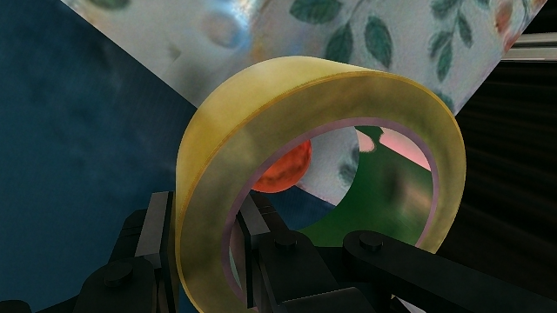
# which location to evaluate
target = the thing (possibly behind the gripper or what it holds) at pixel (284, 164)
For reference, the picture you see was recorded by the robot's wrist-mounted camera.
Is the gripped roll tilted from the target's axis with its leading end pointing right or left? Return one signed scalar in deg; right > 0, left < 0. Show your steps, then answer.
Leading end at (291, 170)
30 mm back along its center line: (318, 204)
If it were straight, that would be at (320, 198)
The difference has a component of 1.3 px left
At about 2.37 px/mm, that's 1.3 / 2.37 = 0.5 mm
Its tail end leans asin(0.5 / 30) = 1° that way, so its leading end points right
So: 1
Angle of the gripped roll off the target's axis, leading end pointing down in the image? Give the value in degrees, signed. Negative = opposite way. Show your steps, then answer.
Leading end at (291, 170)
30 mm back along its center line: (318, 204)
If it were straight, that would be at (320, 198)
The difference has a component of 5.8 px down in the image
At about 2.31 px/mm, that's 5.8 / 2.31 = 2.5 mm
Its tail end leans asin(2.5 / 30) = 5° that way, so its leading end points up in the image
So: -5
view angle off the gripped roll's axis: 34°
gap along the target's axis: 9.6 mm
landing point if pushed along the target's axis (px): (284, 163)
